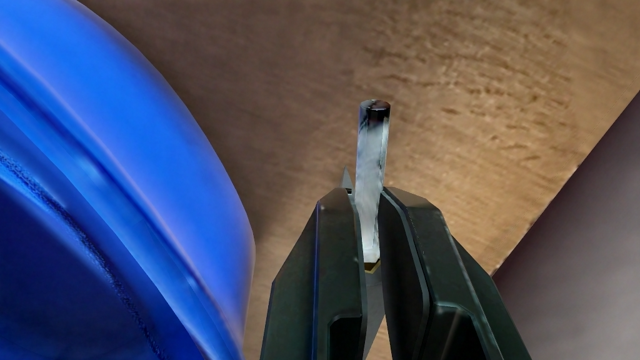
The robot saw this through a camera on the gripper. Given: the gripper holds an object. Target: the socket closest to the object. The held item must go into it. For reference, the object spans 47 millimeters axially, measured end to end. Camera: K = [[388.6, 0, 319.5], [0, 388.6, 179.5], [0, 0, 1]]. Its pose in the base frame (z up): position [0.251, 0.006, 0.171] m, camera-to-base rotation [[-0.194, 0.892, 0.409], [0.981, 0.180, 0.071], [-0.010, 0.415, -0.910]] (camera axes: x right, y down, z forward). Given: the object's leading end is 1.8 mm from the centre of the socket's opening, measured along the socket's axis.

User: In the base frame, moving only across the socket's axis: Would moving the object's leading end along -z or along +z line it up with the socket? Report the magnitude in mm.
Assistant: 0 mm

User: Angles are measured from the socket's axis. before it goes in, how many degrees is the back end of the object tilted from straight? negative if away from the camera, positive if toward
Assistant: +11°

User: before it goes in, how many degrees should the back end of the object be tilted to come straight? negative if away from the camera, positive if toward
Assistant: -11°

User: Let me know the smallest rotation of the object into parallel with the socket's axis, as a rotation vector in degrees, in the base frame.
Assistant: [0, -7, -14]

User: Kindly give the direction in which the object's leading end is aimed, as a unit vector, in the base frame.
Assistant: [0.97, 0.19, -0.12]

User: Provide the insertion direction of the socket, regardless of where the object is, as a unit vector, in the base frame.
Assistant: [1.00, -0.06, 0.00]
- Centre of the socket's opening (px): (355, 254)
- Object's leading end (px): (364, 251)
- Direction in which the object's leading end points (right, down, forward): [0.00, 0.86, 0.52]
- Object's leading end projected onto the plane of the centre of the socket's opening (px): (362, 256)
